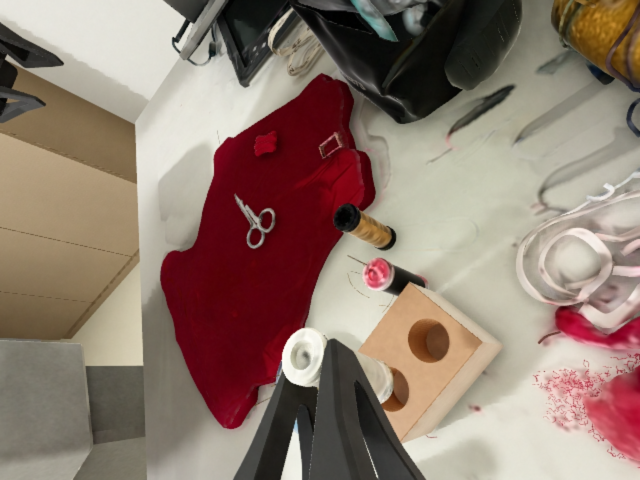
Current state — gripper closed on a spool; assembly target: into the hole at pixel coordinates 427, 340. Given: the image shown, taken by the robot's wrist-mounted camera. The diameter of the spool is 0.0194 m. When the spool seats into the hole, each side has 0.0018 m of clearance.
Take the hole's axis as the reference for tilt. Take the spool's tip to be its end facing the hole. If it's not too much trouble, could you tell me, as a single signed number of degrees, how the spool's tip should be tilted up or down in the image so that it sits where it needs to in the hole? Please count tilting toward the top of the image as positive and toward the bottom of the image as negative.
+11.2°
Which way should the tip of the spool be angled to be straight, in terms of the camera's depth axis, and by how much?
Toward the camera, 3.8°
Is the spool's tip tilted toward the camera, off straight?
No.
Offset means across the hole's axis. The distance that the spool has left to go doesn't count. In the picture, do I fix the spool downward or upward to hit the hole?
Fix it upward in the picture.
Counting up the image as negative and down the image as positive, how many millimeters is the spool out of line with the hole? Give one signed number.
+20 mm
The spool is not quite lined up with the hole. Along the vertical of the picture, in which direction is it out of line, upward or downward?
Downward
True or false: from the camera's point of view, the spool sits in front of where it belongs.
False
